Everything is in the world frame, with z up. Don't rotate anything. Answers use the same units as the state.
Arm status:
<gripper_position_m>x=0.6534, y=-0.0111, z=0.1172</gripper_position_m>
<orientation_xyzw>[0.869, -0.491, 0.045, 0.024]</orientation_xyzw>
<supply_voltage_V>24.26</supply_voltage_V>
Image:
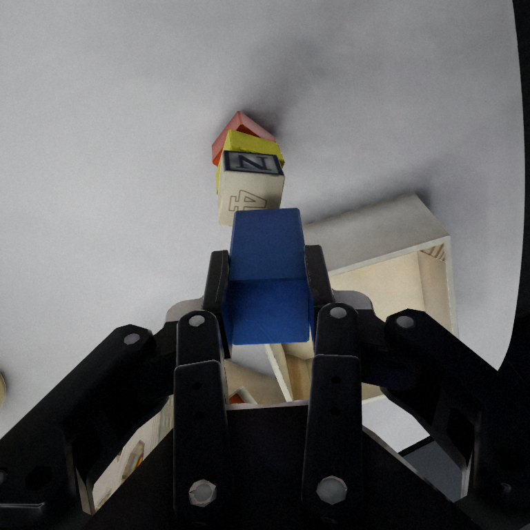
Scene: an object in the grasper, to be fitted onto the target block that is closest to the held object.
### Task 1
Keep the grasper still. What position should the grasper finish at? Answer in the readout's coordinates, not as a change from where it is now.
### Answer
x=0.6534, y=-0.0111, z=0.1172
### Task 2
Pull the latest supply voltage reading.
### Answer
24.26 V
